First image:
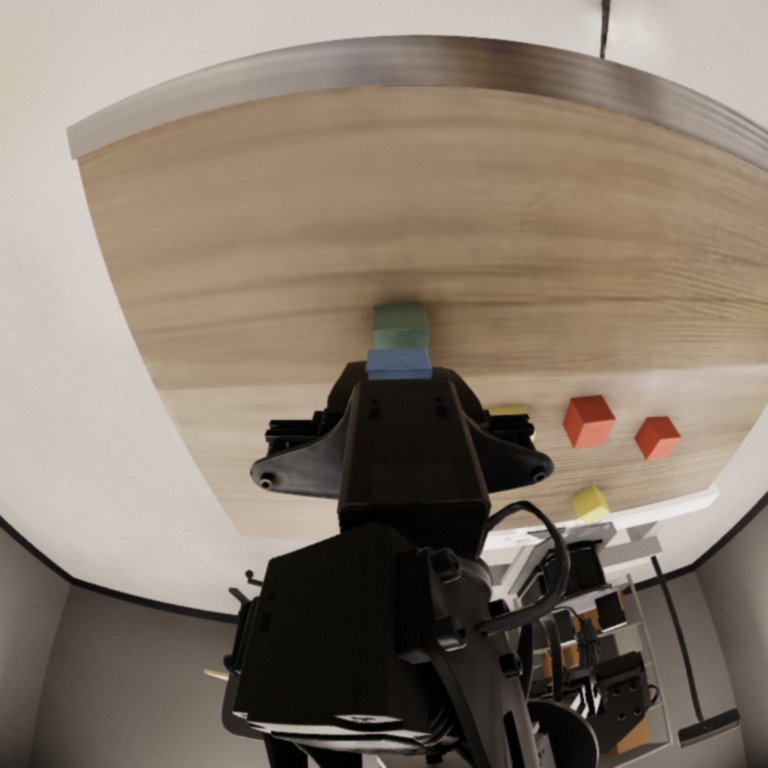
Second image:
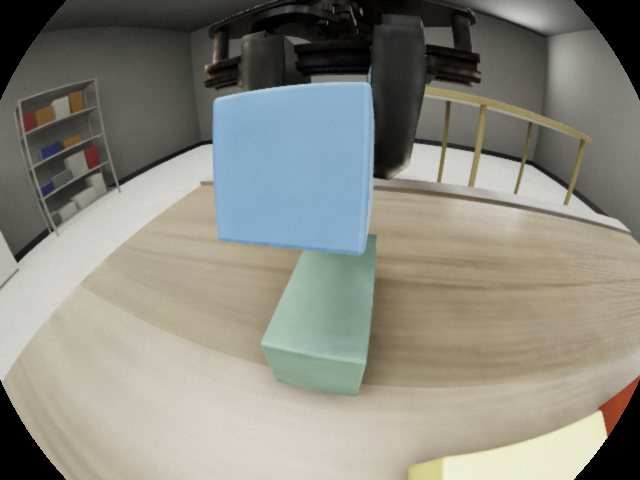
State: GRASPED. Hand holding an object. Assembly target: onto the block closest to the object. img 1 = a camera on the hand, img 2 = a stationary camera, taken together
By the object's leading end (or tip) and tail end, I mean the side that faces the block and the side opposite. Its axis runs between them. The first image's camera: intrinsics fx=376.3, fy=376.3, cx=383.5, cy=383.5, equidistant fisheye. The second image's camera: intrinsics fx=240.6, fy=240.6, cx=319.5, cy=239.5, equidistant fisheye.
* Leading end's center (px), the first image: (397, 404)
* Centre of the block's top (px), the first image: (401, 376)
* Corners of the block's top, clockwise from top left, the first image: (372, 330), (429, 328), (425, 414), (377, 416)
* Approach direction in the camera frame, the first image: [-0.02, -0.64, 0.77]
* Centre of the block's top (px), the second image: (332, 277)
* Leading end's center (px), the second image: (321, 214)
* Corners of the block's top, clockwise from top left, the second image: (312, 227), (377, 233), (367, 364), (257, 344)
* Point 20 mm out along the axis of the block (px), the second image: (332, 227)
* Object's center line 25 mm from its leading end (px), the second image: (323, 128)
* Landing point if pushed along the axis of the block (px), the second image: (323, 275)
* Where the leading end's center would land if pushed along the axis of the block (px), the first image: (395, 376)
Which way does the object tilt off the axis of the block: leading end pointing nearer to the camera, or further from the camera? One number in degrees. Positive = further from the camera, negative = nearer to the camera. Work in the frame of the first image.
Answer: 16
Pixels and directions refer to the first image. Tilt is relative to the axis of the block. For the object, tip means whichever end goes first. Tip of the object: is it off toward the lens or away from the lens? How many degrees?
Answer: Away from the lens, 16°
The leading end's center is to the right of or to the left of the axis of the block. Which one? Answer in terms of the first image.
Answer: Left
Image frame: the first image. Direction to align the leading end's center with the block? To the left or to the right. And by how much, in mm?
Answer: Right, 3.1 mm
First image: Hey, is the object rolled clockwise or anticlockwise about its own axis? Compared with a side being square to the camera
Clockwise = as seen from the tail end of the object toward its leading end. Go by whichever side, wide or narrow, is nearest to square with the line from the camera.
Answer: Clockwise
